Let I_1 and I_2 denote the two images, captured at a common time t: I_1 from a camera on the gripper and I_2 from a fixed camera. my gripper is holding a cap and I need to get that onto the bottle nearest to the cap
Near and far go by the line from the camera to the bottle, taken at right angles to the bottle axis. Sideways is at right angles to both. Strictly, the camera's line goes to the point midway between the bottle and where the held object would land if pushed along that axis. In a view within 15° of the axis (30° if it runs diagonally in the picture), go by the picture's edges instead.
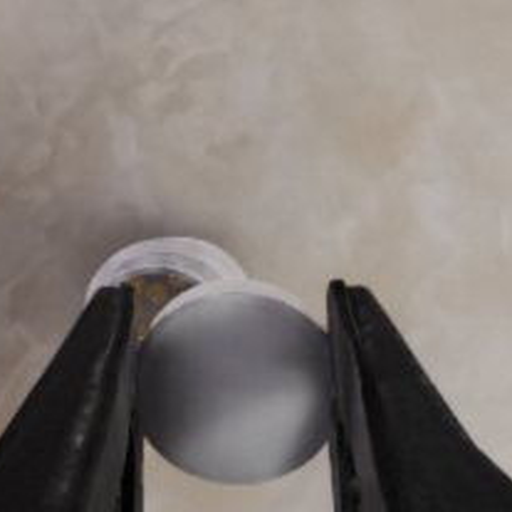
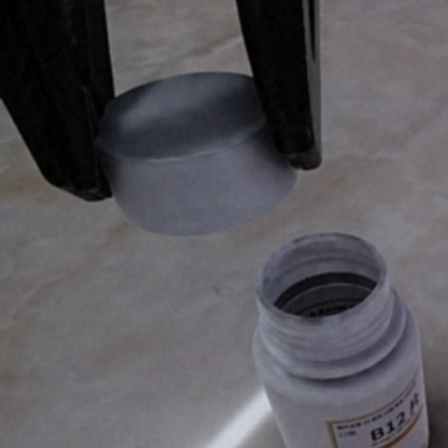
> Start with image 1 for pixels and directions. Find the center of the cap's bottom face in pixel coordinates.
(237, 369)

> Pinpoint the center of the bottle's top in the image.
(156, 333)

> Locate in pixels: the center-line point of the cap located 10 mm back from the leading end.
(237, 388)

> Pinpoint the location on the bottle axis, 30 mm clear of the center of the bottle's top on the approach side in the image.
(130, 361)

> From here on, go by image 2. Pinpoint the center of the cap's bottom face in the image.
(210, 184)

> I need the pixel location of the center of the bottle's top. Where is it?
(321, 274)

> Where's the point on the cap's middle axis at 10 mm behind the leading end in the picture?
(190, 128)

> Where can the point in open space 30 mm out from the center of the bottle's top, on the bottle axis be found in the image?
(287, 131)

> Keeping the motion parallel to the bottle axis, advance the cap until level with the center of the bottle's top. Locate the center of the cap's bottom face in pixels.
(243, 276)

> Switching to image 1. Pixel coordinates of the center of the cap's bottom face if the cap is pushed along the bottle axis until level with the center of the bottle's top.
(238, 348)

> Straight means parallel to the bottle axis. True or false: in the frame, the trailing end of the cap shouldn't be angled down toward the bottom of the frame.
True

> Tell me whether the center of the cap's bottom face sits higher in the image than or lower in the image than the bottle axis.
lower

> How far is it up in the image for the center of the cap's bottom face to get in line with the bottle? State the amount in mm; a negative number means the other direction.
2.4

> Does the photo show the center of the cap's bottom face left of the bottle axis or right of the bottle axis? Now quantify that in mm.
14.3 mm right

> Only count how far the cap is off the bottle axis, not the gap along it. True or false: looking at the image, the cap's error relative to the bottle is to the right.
True
